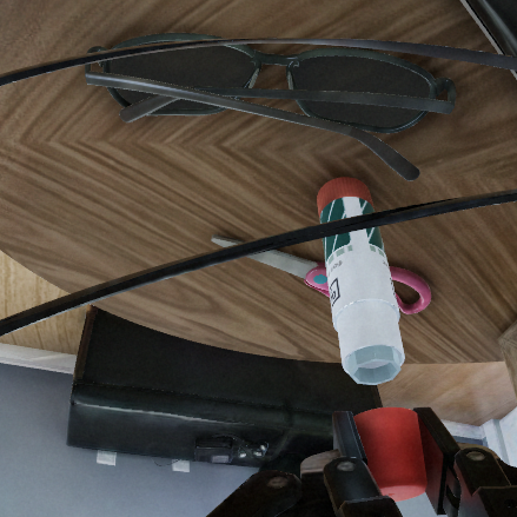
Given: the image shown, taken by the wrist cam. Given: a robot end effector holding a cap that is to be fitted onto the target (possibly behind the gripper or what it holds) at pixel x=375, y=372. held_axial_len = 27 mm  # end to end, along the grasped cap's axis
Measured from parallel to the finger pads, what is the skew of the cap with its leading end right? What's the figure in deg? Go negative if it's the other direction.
0
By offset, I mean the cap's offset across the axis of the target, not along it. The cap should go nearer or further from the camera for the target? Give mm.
Nearer, 3.9 mm.
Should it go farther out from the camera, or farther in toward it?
Farther in toward the camera, 3.9 mm.
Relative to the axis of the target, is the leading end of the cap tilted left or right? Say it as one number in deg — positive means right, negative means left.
0
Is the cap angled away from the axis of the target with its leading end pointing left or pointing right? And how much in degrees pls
0 degrees
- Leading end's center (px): (382, 422)
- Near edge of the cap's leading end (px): (380, 407)
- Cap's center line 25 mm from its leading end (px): (391, 490)
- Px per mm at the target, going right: 2.7
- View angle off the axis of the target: 60 degrees
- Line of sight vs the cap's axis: 68 degrees
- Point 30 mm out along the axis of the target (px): (386, 448)
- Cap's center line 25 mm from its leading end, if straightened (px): (391, 489)
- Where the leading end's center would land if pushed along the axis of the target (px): (375, 377)
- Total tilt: 2 degrees
